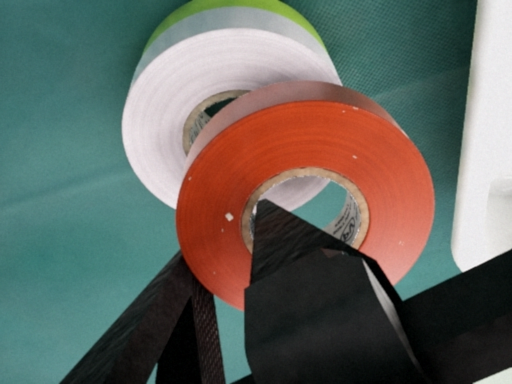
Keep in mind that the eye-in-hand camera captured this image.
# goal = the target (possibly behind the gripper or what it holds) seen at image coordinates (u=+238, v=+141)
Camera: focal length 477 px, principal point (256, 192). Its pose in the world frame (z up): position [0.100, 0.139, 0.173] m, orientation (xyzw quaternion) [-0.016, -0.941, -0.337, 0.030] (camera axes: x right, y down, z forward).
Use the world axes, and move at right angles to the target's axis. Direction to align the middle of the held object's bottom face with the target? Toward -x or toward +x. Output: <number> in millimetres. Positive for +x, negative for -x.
18.4
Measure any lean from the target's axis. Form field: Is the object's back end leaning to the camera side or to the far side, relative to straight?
The back end leans 11° to the camera side.
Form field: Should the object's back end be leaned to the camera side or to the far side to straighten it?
The back end should be leaned 11° to the far side.
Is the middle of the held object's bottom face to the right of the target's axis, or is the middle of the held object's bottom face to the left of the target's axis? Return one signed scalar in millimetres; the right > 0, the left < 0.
16.9
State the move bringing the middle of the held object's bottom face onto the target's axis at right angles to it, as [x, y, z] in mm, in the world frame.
[18.4, -11.2, 0.0]
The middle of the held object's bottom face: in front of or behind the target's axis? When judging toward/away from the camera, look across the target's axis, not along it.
behind
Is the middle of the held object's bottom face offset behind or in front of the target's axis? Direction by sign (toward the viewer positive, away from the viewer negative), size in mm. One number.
-13.4
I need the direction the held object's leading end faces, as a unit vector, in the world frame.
[-0.03, 0.18, -0.98]
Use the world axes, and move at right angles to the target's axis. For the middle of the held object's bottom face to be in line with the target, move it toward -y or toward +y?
-y
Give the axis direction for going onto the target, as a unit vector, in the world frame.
[0.00, 0.00, -1.00]
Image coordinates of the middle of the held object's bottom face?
(297, 193)
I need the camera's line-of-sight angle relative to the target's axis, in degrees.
33°
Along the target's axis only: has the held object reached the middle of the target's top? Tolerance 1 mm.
no
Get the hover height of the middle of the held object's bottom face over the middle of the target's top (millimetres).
15.5 mm
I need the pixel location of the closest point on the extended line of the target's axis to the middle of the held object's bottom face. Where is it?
(240, 168)
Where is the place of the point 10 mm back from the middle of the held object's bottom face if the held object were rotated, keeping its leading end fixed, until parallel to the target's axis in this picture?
(302, 214)
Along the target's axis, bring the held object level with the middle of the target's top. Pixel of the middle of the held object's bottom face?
(292, 165)
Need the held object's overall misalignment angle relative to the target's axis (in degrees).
11°
